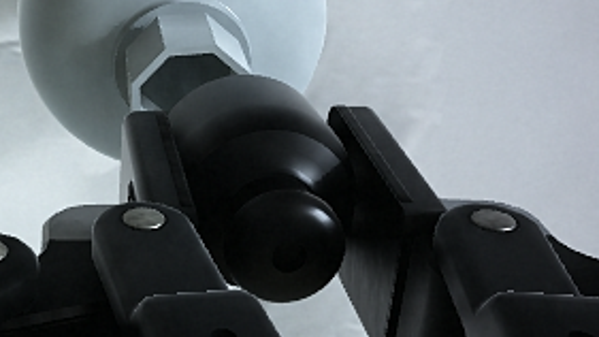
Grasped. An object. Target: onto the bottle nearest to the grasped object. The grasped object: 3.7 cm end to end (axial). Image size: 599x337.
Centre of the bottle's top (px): (192, 102)
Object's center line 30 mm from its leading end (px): (278, 235)
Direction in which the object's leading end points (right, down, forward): [0.00, -0.38, 0.93]
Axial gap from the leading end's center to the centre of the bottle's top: 21.1 mm
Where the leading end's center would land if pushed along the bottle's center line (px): (219, 99)
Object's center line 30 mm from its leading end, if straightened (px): (271, 258)
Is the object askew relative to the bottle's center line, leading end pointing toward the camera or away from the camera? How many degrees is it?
Away, 6 degrees
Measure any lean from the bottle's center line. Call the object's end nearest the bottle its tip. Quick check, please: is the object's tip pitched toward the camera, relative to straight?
No
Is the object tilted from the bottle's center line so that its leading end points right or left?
Left
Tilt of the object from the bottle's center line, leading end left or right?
Left
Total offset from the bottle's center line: 4.9 mm
